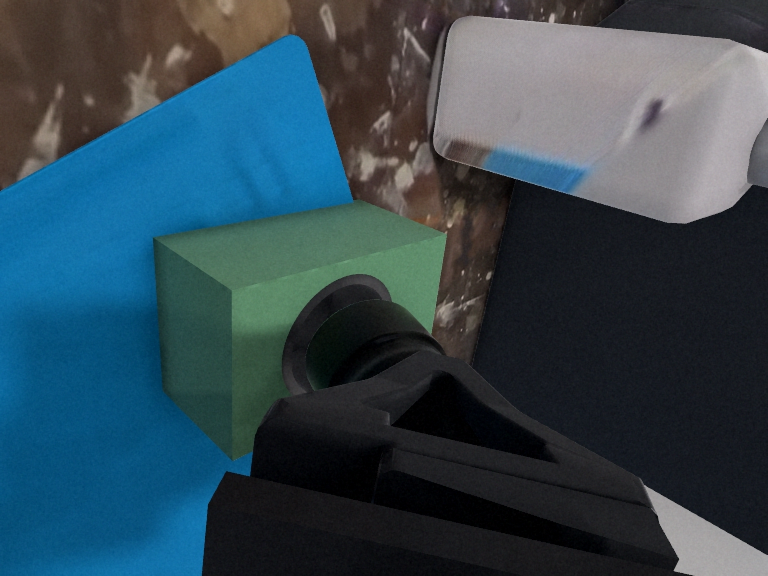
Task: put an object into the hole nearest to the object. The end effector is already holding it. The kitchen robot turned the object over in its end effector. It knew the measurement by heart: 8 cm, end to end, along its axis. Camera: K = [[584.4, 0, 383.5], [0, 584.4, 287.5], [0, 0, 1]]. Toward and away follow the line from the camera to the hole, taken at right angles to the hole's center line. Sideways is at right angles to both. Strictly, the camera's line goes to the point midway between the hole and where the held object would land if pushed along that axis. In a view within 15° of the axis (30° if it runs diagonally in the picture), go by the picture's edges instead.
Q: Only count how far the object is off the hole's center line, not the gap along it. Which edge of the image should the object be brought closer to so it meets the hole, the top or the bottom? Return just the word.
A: bottom
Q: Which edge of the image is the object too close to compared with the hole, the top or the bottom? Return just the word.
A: top
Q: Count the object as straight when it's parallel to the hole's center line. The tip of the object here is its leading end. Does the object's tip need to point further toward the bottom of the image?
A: Yes
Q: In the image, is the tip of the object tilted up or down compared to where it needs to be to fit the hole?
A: up
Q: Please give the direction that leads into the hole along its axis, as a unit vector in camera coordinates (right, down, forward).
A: [-0.70, -0.36, 0.61]
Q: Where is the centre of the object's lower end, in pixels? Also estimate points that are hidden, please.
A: [363, 351]
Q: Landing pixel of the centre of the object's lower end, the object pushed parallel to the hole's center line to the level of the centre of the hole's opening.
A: [337, 335]
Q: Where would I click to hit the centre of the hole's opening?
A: [341, 340]
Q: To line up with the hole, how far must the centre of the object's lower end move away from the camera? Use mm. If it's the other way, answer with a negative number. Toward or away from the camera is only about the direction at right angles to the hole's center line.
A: 4
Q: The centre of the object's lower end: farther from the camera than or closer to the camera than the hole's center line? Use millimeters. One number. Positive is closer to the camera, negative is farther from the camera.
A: 4
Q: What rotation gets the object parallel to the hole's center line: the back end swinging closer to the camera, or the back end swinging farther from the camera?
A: Farther
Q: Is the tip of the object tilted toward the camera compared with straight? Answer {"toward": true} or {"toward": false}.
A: {"toward": false}
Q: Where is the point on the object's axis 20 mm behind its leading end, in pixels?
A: [386, 383]
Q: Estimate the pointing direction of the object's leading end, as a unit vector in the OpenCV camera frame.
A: [-0.40, -0.44, 0.80]
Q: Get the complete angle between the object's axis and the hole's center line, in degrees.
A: 21
